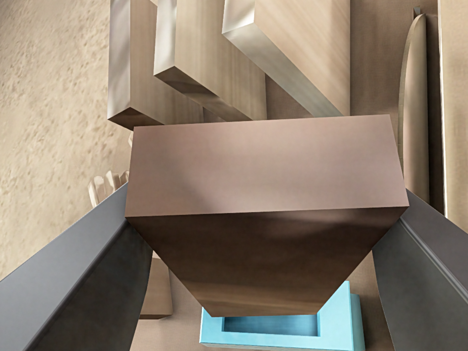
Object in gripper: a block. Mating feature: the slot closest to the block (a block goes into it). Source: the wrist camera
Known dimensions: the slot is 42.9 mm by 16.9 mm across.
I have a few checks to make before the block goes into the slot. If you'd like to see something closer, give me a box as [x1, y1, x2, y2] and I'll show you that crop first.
[130, 81, 400, 351]
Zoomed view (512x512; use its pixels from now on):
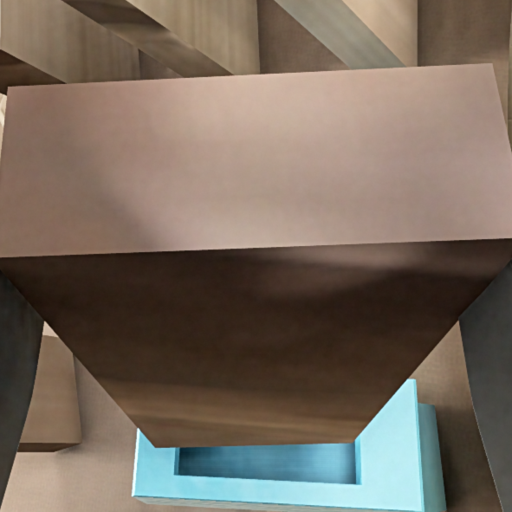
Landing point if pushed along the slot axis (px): (251, 419)
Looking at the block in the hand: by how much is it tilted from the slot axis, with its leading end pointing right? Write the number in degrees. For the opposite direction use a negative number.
0
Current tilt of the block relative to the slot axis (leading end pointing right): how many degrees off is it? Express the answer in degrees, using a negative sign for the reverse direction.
0
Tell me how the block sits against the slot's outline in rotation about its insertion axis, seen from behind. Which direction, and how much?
Counterclockwise, 4 degrees
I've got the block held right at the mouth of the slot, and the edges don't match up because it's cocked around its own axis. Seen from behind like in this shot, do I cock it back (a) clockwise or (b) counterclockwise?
a
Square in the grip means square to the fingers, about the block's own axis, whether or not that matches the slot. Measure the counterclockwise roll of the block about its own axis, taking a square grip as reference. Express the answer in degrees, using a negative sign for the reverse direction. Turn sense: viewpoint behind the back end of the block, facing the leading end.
3
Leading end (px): (251, 407)
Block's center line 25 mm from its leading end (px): (251, 384)
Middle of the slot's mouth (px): (267, 441)
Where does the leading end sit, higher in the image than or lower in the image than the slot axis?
Higher
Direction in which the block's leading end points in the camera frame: [0.06, 0.44, 0.90]
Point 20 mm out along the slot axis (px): (268, 428)
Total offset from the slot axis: 6.1 mm
